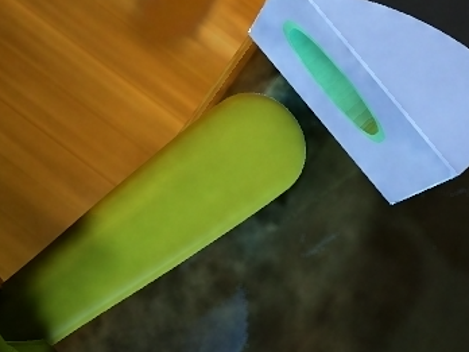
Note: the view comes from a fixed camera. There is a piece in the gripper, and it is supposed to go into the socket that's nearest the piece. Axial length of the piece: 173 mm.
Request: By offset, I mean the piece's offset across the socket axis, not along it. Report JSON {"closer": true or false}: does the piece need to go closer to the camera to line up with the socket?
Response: {"closer": true}

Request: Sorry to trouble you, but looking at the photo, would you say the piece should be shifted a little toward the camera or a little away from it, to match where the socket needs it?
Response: toward

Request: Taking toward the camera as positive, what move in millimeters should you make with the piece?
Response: 3 mm

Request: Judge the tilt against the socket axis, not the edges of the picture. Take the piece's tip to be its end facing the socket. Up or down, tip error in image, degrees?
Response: Down 3°

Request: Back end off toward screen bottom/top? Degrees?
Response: Toward screen top, 3°

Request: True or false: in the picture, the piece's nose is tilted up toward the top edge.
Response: False
